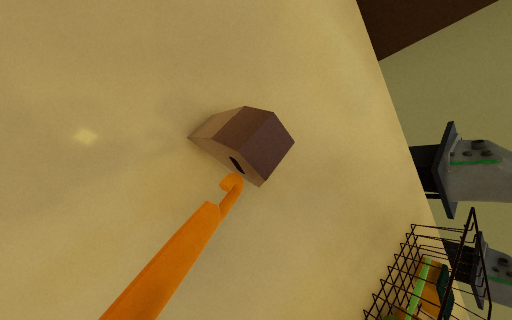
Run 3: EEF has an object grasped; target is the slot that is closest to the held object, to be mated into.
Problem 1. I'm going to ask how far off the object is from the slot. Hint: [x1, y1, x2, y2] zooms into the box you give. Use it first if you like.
[150, 130, 310, 290]
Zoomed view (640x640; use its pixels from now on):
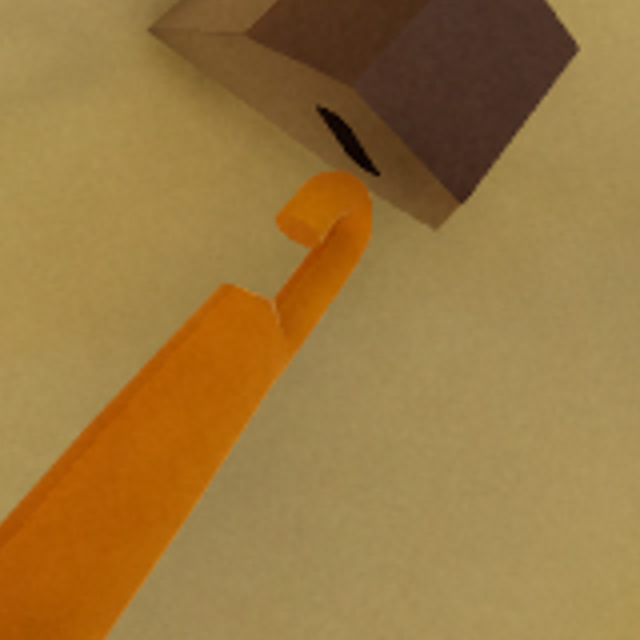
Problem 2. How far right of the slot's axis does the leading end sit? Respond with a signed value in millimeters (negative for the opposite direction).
6
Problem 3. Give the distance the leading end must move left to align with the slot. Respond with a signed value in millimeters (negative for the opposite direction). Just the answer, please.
6
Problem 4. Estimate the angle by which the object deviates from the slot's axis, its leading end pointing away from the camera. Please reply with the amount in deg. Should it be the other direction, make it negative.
23
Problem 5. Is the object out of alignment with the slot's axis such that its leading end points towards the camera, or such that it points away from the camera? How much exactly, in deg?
Away, 23 degrees
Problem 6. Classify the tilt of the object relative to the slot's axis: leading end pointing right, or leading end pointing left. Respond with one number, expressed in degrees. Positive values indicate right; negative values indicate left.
-1
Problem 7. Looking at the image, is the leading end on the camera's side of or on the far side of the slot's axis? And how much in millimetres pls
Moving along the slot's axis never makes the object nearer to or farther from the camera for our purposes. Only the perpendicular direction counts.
Unclear from this view: somewhere between 8 mm to the camera's side and 3 mm to the far side. A closer look or another angle would help.
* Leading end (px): [360, 190]
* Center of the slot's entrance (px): [348, 142]
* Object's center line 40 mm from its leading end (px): [161, 446]
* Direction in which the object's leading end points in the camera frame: [0.44, -0.58, 0.69]
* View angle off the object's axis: 55 degrees
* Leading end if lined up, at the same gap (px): [326, 168]
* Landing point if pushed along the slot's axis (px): [383, 162]
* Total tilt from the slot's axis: 23 degrees
